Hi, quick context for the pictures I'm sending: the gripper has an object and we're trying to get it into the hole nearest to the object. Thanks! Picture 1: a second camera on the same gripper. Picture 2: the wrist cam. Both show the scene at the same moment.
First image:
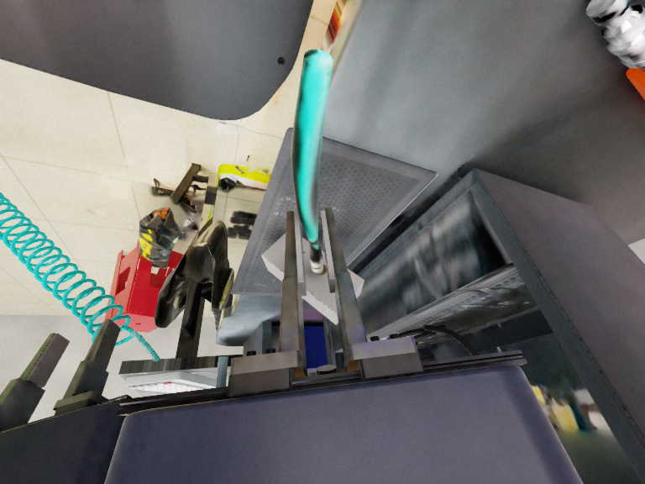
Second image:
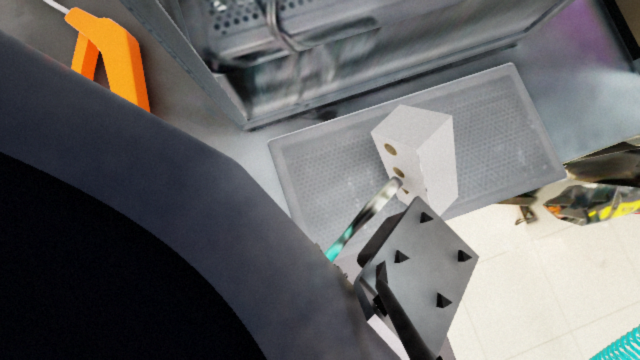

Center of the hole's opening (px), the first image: (320, 269)
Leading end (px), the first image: (317, 269)
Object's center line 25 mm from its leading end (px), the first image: (317, 260)
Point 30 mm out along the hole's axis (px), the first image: (320, 254)
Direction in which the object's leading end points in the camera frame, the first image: [-0.01, 0.42, 0.91]
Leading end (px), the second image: (397, 180)
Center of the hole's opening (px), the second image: (398, 172)
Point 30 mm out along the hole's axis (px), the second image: (374, 196)
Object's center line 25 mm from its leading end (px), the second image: (378, 200)
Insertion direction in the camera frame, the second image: [0.72, -0.68, 0.11]
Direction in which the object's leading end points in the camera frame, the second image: [0.72, -0.64, 0.24]
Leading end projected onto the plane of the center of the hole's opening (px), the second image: (403, 174)
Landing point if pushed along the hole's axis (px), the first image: (317, 273)

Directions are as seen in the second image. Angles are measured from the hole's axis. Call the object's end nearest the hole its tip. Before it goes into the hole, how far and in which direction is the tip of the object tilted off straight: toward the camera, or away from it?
8° away from the camera

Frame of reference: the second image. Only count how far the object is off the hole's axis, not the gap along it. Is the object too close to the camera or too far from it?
Too close

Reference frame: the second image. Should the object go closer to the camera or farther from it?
Farther

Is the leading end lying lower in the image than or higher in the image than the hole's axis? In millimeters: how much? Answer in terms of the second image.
4.4 mm lower

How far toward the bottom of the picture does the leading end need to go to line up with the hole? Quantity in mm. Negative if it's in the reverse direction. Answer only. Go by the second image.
-4.4

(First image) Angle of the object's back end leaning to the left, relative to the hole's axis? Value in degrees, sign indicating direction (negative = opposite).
-1
